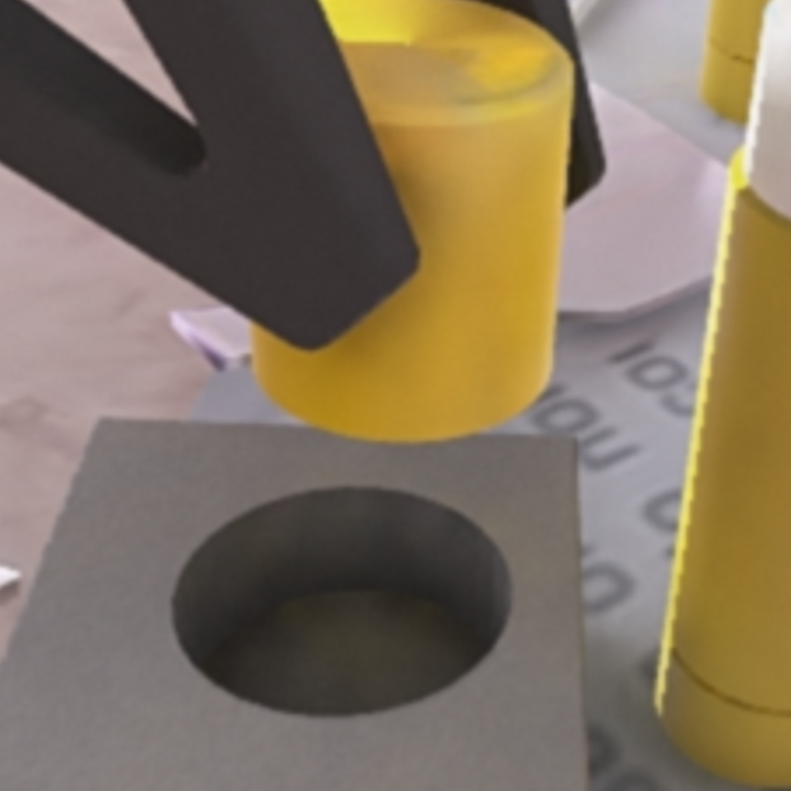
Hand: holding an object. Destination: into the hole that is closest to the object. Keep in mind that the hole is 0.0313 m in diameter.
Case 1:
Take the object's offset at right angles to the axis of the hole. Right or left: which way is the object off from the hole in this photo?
It's off to the right.
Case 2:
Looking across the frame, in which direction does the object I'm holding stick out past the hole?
To the right.
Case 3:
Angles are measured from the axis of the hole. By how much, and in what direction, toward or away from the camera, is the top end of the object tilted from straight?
2° away from the camera
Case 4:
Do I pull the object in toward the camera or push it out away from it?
Pull it in toward the camera, 3 mm.
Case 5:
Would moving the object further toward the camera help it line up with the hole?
Yes
